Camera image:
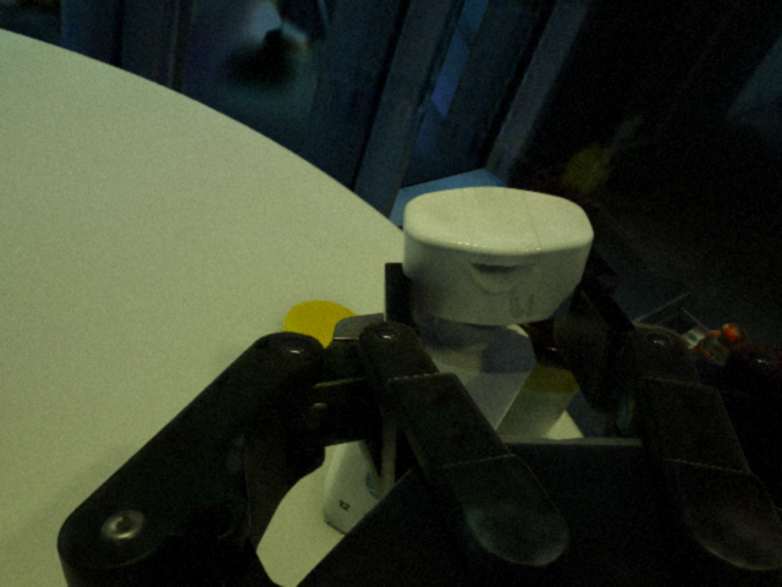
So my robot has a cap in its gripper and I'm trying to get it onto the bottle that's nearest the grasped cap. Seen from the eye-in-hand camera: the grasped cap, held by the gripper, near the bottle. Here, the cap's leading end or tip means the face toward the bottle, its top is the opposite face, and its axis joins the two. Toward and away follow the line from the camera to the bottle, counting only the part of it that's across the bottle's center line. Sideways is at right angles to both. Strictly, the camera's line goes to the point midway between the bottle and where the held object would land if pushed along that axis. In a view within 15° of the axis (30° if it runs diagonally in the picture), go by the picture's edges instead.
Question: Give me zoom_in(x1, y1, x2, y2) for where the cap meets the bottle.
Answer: zoom_in(300, 110, 580, 390)
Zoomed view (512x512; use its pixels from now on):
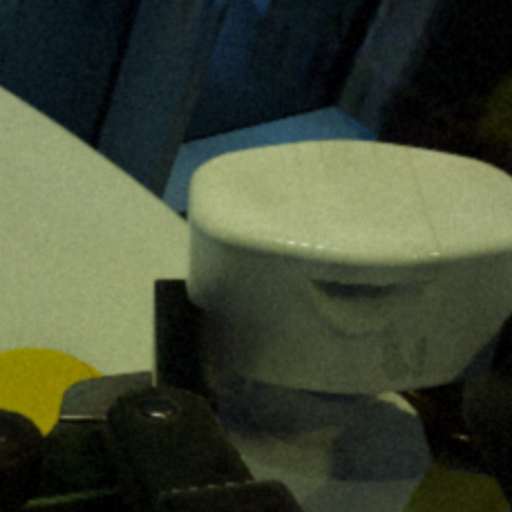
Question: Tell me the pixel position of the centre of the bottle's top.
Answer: (319, 360)
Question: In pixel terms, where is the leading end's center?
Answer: (339, 326)
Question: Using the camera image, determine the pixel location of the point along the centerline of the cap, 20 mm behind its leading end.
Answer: (358, 213)
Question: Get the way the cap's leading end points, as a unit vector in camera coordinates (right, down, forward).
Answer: [-0.03, 0.77, 0.64]
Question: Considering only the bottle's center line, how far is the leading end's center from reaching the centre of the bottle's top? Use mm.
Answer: 9 mm
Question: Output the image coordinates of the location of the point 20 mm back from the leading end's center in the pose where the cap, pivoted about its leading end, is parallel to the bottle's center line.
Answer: (393, 215)
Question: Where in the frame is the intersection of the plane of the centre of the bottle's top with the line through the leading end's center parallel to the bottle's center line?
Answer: (317, 372)
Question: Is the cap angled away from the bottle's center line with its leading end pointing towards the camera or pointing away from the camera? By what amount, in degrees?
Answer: Away, 7.3°
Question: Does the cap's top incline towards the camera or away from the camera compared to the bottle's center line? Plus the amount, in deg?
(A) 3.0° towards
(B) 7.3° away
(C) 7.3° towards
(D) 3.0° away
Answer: C
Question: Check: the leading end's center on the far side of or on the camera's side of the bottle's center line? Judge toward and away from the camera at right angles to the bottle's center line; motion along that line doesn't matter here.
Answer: Camera's side
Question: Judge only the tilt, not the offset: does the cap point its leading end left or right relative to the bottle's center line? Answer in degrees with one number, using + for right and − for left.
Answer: 12.9
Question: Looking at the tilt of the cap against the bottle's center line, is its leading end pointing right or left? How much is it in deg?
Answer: Right, 12.9°
